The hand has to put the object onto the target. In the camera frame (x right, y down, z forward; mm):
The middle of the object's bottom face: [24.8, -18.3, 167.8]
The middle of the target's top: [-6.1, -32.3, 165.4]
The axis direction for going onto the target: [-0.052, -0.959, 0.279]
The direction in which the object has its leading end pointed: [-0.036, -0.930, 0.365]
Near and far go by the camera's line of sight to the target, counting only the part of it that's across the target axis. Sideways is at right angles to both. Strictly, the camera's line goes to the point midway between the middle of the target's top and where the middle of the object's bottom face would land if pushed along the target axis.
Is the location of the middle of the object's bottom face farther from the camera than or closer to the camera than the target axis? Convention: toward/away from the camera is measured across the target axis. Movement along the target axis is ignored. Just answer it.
farther
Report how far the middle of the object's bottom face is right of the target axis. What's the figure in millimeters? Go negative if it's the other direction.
+29.6
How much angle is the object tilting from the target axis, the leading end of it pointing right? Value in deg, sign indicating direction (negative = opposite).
0
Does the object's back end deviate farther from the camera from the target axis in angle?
no
